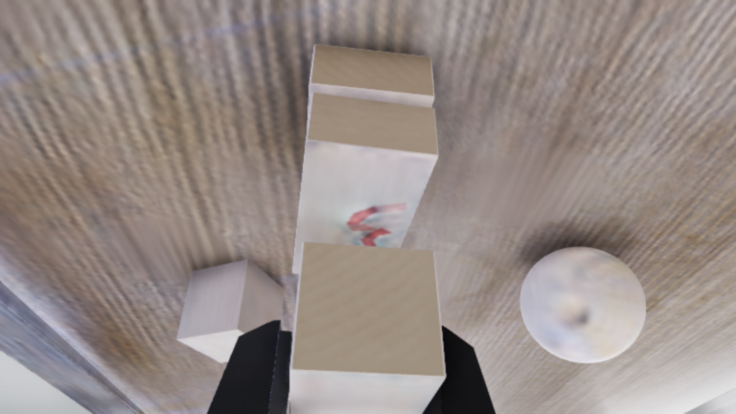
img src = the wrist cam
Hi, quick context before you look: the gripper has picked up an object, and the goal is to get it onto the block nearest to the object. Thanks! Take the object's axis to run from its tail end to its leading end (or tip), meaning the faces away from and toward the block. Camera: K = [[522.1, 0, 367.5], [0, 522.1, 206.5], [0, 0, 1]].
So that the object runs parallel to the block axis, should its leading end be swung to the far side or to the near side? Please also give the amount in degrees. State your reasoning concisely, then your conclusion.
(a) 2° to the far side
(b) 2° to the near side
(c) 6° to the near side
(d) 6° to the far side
If it were straight, the object would be seen about 65° from end-on
It's seen about 63° from end-on
Its tail end leans 65 - 63 = 2° to the near side, so its leading end points to the far side
Answer: b

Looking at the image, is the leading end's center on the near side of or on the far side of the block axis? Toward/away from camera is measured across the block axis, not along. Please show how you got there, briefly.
Leading end at [355, 308], block at [351, 225]
Gap along the axis ≈ 16.1 mm
Pushed straight on, it lands at [357, 255]
Its miss has a component of 30.0 px to the far side
Scale that way ≈ 1.96 px/mm
Offset = 30.0 / 1.96 = 15.3 mm
Answer: far side

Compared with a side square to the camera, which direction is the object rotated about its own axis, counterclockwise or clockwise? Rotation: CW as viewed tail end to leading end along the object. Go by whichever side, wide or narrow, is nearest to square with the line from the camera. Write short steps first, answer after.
Across its leading end, its midline runs from [299, 305] to [410, 311]
Square to the camera, that would run from [299, 307] to [410, 309]
So it's rolled about 5° clockwise
Answer: clockwise

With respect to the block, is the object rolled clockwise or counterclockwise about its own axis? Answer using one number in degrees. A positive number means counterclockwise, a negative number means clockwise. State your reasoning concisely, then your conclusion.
Across its leading end, its midline runs from [299, 305] to [410, 311]
Matched to the block, that would run from [299, 304] to [409, 312]
So it's rolled about 2° counterclockwise
Answer: 2

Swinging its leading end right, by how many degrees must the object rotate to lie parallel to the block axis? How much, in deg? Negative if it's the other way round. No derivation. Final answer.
1

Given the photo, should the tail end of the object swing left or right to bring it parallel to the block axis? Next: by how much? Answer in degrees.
1° left

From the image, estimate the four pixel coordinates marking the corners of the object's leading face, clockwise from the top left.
[301, 240], [435, 249], [392, 355], [298, 350]

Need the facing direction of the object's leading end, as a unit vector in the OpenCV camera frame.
[0.00, -0.79, 0.61]
